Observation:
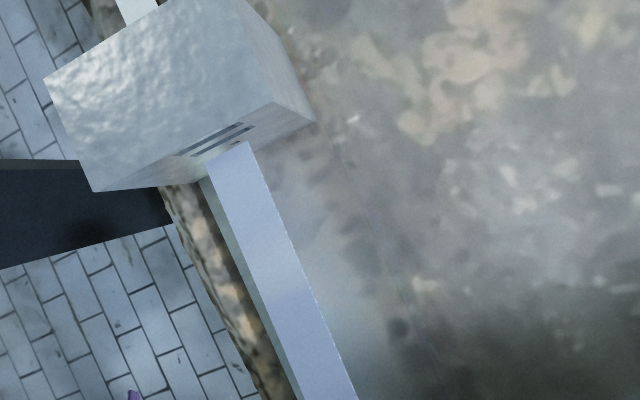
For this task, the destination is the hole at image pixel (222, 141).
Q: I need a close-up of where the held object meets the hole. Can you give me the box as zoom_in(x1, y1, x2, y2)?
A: zoom_in(50, 60, 340, 350)
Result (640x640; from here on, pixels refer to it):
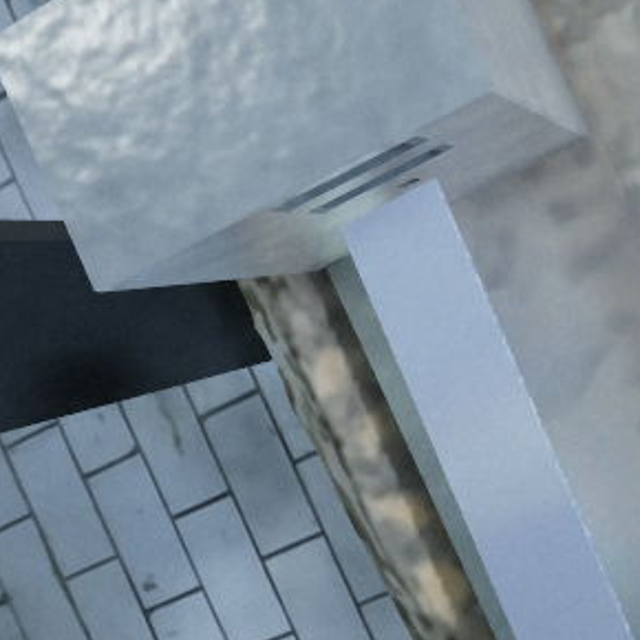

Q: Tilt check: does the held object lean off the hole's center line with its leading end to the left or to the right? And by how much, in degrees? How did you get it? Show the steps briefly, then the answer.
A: Leading end at (387, 203)
50 mm back along its center line: (505, 480)
If it were straight, that would be at (508, 478)
The difference has a component of 2.9 px to the left
At about 6.12 px/mm, that's 2.9 / 6.12 = 0.5 mm
Its back end leans asin(0.5 / 50) = 1° that way, so its leading end points to the right
So: right, 1°

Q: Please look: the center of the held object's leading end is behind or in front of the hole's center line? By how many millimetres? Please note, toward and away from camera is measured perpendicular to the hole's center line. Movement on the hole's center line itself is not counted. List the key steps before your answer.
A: Leading end at (387, 203), hole at (380, 179)
Gap along the axis ≈ 5.6 mm
Pushed straight in, it lands at (373, 172)
Its miss has a component of 9.7 px toward the viewer
Scale that way ≈ 1.42 px/mm
Offset = 9.7 / 1.42 = 6.8 mm
So: in front, 6.8 mm

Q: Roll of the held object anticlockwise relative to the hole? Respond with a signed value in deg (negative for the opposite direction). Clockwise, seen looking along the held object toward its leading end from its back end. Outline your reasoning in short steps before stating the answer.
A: Across its leading end, its midline runs from (341, 227) to (434, 178)
Matched to the hole, that would run from (338, 227) to (437, 178)
So it's rolled about 5° anticlockwise
So: 5
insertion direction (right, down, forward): [-0.40, -0.92, -0.01]
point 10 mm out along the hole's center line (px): (403, 232)
